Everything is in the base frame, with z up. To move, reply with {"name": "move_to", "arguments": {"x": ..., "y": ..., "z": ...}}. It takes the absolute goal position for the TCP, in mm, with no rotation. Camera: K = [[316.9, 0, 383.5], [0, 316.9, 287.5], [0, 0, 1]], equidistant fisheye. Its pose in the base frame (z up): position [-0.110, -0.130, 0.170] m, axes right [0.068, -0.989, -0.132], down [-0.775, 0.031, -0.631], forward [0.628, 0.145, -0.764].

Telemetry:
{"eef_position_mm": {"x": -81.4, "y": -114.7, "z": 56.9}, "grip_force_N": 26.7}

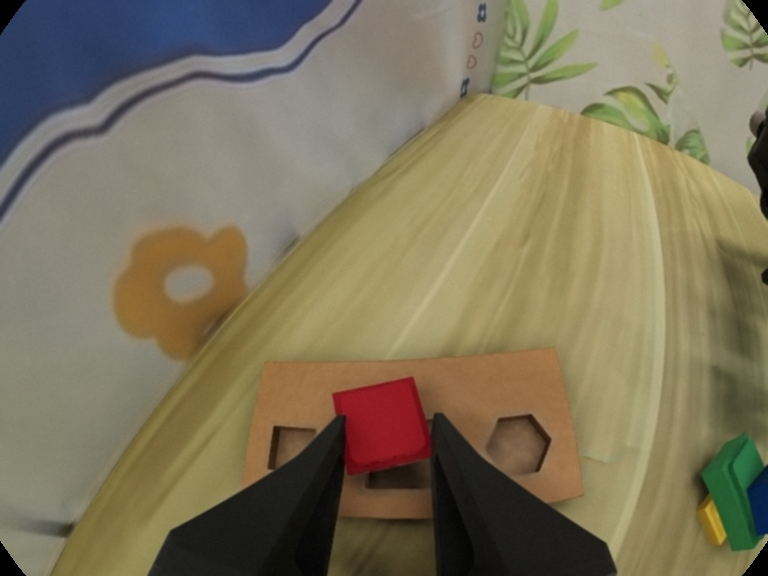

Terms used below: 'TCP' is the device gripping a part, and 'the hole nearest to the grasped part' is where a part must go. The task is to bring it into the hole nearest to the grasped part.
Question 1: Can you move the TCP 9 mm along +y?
{"name": "move_to", "arguments": {"x": -81.4, "y": -105.7, "z": 56.9}}

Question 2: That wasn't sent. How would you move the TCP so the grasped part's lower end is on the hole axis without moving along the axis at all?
{"name": "move_to", "arguments": {"x": -87.0, "y": -120.7, "z": 56.9}}
